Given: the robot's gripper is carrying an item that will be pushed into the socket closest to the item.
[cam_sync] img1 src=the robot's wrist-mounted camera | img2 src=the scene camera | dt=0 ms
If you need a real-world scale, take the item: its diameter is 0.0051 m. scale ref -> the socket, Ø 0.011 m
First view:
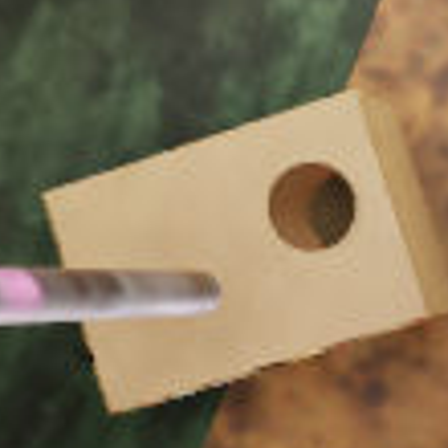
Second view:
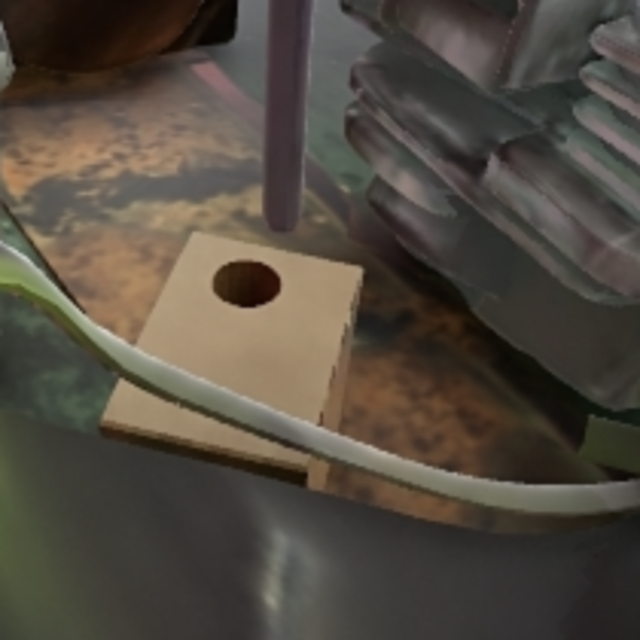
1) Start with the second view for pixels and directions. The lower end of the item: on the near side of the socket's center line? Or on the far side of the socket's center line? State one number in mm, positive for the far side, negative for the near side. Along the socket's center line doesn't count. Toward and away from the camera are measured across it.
-13

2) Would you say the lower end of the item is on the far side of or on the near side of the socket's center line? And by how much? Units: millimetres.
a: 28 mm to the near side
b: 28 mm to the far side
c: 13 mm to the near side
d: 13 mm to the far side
c

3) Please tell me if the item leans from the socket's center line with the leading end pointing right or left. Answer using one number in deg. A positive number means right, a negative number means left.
3

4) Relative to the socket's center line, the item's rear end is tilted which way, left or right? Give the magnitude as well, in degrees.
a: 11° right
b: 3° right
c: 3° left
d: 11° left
c

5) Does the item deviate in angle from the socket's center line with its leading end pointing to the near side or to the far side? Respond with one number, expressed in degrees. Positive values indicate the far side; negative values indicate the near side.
5

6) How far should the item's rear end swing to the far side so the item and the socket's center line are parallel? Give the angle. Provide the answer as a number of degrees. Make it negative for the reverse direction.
5
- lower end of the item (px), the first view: (202,292)
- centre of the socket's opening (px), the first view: (311,206)
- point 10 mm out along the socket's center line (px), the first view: (298,204)
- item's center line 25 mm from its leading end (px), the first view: (131,293)
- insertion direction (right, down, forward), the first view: [0.25, 0.06, 0.97]
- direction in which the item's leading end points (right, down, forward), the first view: [0.34, 0.07, 0.94]
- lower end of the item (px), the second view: (281,221)
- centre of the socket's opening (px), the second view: (246,283)
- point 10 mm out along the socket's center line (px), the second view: (249,233)
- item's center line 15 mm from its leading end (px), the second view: (284,129)
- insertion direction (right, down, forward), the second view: [-0.25, 0.69, 0.68]
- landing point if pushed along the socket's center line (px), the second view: (271,344)
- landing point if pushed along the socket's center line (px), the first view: (239,289)

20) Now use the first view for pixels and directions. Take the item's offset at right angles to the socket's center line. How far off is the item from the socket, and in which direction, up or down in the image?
10 mm down

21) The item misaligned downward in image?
Yes
